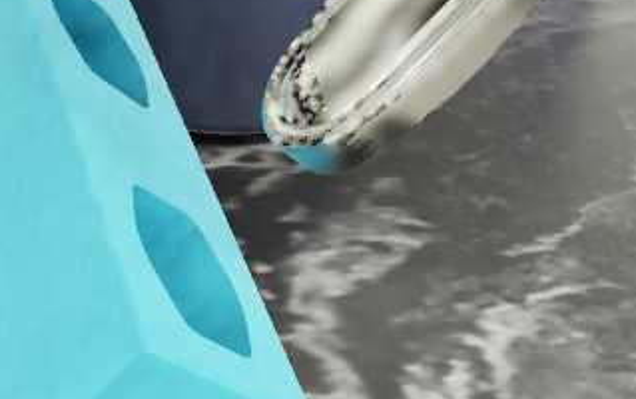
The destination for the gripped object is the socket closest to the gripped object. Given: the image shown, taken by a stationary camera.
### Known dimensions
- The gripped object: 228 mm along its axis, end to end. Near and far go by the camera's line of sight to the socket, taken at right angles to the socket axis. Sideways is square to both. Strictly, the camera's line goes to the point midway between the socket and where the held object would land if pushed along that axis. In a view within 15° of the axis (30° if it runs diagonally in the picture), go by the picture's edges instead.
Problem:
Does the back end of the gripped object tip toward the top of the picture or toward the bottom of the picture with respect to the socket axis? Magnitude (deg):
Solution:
Down, 0.7°
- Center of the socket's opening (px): (191, 269)
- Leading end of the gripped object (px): (281, 146)
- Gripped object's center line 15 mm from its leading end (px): (376, 56)
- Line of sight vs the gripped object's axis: 76.0°
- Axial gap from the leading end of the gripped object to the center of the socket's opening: 18 mm
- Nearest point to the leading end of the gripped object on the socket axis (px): (298, 166)
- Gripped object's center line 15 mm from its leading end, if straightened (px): (375, 54)
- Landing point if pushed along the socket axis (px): (175, 249)
